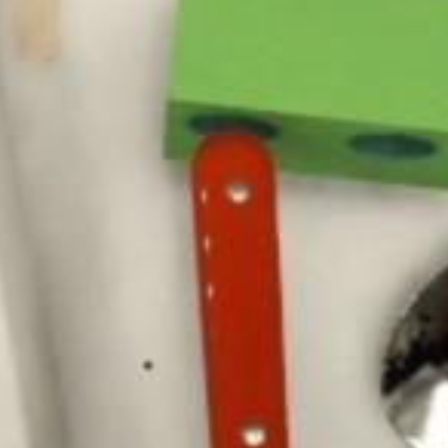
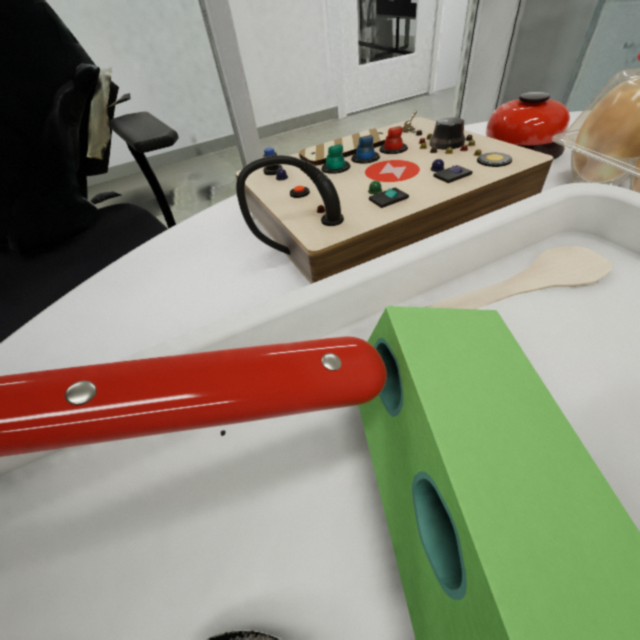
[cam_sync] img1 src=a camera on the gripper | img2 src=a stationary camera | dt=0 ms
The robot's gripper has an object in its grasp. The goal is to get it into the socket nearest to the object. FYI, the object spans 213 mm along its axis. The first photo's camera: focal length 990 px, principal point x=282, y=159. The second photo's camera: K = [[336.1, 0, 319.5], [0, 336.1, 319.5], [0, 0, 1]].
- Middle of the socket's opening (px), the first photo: x=233, y=128
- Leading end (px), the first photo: x=229, y=130
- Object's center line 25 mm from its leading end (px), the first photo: x=236, y=236
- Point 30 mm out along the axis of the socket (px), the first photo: x=221, y=253
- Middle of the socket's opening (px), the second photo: x=386, y=375
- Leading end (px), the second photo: x=382, y=365
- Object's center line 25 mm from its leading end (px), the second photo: x=293, y=376
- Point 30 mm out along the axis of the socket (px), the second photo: x=279, y=377
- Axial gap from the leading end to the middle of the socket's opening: 2 mm
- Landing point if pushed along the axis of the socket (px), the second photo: x=390, y=365
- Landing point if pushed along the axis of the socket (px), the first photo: x=230, y=120

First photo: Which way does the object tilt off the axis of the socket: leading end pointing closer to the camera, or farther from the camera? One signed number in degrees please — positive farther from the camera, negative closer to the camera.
1

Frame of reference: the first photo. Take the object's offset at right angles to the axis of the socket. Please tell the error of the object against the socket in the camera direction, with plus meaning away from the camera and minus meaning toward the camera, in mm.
-4 mm

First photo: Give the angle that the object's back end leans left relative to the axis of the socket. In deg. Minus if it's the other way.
-8

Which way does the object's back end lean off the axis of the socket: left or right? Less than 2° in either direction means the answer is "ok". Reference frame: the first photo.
Right

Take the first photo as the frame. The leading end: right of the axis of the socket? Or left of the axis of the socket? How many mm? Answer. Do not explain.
1 mm left

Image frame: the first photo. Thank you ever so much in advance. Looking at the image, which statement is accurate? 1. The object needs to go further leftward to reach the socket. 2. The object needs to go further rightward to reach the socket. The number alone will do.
2
